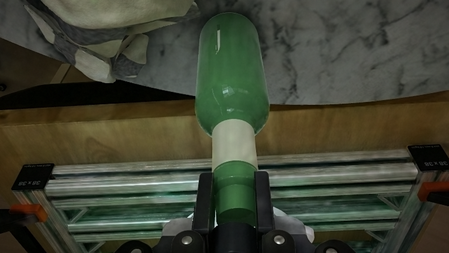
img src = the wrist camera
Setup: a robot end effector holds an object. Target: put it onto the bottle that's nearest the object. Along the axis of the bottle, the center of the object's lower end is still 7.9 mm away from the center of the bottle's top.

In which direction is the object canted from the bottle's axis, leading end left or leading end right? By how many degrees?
right, 1°

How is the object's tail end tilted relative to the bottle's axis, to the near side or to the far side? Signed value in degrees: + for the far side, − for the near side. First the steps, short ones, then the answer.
If it were straight, the object would be seen about 59° from end-on
It's seen about 57° from end-on
Its tail end leans 59 - 57 = 2° to the near side, so its leading end points to the far side
So: -2

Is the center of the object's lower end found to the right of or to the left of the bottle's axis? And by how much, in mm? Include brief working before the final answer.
Leading end at x=234, y=235, bottle at x=237, y=220
Gap along the axis ≈ 7.9 mm
Pushed straight on, it lands at x=234, y=220
Its miss has a component of 3.3 px left
Scale that way ≈ 2.13 px/mm
Offset = 3.3 / 2.13 = 1.5 mm
So: left, 1.5 mm

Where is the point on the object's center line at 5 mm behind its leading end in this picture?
x=234, y=245

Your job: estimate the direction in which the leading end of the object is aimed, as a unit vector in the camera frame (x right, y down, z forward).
[0.01, -0.64, 0.77]

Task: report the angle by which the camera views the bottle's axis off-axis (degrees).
56°

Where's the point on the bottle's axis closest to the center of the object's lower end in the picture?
x=238, y=235

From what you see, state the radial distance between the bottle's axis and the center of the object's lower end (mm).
1.6 mm
